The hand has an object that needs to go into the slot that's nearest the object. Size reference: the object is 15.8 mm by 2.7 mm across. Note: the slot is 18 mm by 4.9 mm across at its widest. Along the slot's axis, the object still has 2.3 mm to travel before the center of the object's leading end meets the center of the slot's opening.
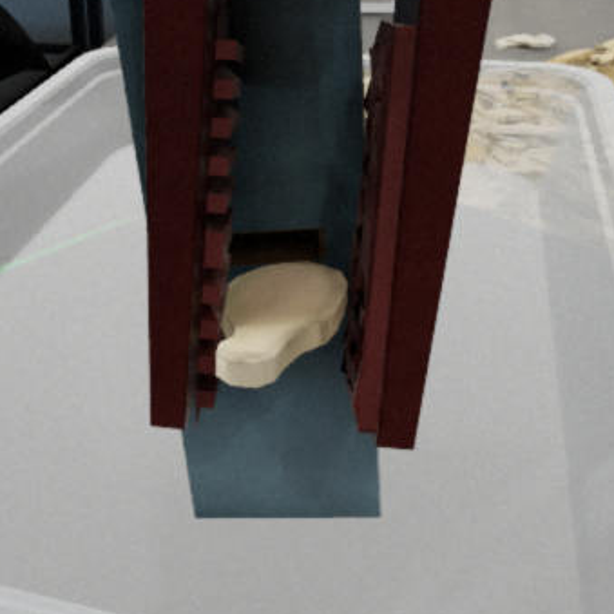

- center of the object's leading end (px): (291, 271)
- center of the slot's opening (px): (254, 248)
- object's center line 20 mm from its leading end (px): (270, 323)
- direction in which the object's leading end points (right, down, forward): [0.28, -0.30, 0.91]
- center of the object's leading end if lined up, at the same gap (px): (253, 256)
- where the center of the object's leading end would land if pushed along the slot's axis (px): (291, 263)

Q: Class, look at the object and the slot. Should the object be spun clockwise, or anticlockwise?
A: clockwise

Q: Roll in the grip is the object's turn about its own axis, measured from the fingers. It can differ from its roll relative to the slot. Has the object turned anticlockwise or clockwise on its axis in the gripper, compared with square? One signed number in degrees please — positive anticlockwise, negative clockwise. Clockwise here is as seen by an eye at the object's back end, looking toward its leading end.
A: 10

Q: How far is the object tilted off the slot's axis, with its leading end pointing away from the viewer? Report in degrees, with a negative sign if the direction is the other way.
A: 10

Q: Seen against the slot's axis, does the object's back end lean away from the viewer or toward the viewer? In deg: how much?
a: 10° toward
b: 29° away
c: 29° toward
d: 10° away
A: a

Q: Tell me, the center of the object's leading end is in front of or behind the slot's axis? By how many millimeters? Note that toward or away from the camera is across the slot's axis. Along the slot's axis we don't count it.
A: behind, 2.0 mm

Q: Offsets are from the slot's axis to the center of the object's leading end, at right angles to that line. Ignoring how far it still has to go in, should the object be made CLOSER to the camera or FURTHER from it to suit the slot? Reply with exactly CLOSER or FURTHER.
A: CLOSER
